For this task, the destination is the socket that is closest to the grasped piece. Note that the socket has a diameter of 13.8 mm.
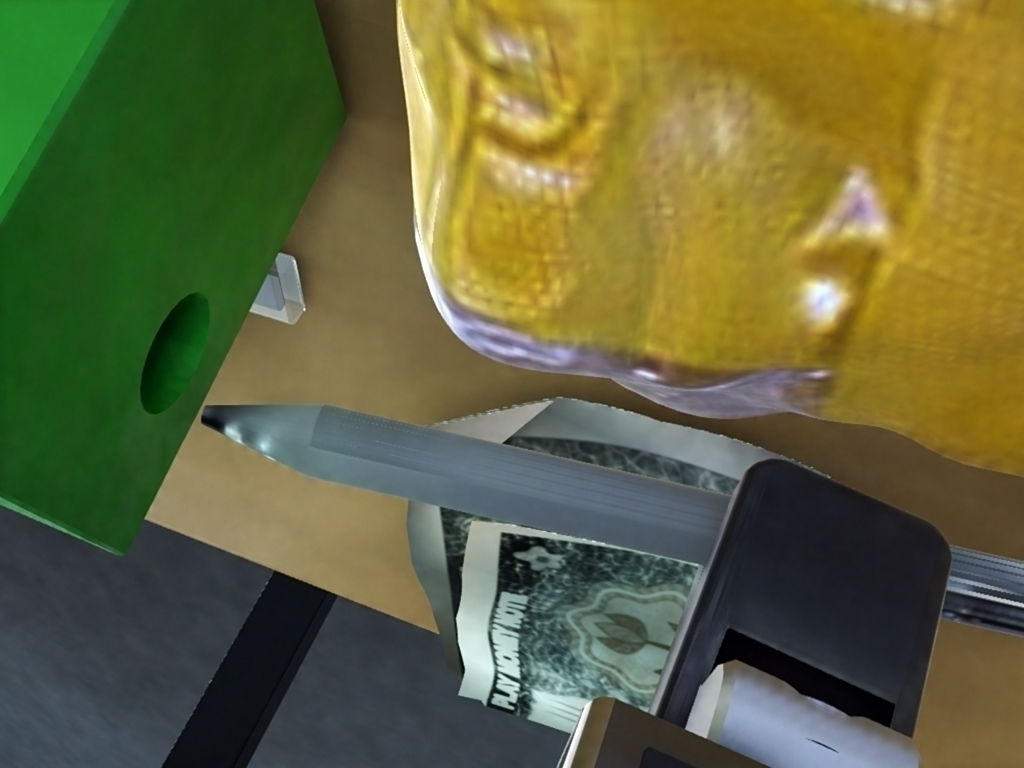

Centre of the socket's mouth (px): [176, 354]
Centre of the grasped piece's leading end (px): [203, 414]
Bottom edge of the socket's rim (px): [149, 415]
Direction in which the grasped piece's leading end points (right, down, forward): [-0.98, -0.21, 0.00]
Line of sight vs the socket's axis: 68 degrees

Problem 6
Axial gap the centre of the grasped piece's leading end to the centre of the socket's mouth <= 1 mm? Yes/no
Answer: No
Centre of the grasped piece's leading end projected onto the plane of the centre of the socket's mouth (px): [157, 395]

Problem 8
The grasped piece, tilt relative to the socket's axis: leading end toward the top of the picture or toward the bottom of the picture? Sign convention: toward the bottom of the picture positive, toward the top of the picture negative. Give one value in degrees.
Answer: +10

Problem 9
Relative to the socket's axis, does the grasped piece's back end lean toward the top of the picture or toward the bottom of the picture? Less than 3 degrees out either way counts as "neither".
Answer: Up

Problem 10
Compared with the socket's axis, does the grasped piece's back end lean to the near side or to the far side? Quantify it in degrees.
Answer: 6 degrees to the far side
